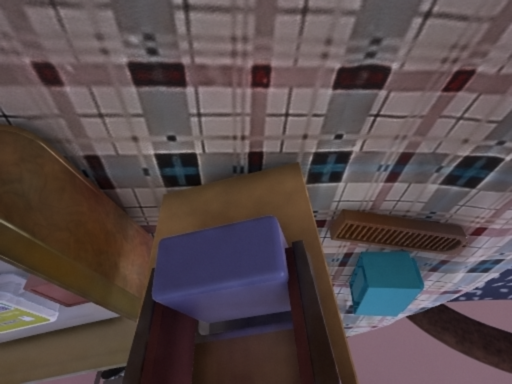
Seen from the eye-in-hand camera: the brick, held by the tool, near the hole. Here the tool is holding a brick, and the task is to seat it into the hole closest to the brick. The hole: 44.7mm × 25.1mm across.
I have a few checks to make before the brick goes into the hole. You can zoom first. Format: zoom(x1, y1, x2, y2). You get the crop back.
zoom(140, 144, 380, 384)
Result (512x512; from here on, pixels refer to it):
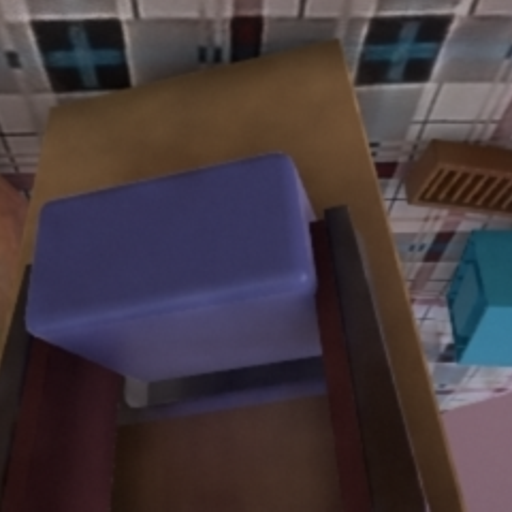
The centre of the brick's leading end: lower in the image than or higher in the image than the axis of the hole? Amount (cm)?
0.03 cm higher
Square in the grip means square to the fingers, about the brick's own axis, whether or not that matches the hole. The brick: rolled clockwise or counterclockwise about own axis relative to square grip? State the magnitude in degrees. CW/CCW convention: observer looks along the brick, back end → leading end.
0 deg
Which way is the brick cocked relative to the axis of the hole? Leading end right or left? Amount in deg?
0 deg
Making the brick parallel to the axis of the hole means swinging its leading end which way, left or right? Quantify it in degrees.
0 deg
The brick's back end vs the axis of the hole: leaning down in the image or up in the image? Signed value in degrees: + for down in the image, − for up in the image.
6
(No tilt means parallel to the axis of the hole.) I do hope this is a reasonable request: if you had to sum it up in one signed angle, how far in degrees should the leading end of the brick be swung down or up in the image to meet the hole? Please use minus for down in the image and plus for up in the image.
-6°
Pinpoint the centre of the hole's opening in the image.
(236, 320)
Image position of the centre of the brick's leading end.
(236, 314)
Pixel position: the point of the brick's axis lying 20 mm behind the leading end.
(203, 281)
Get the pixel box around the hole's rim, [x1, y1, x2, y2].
[123, 240, 365, 409]
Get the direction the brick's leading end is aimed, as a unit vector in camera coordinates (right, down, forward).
[0.25, 0.55, 0.80]
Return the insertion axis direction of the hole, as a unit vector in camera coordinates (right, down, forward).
[0.25, 0.64, 0.73]
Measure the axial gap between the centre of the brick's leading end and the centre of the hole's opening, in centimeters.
0.23
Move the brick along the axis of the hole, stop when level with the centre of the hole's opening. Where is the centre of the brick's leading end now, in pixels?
(239, 318)
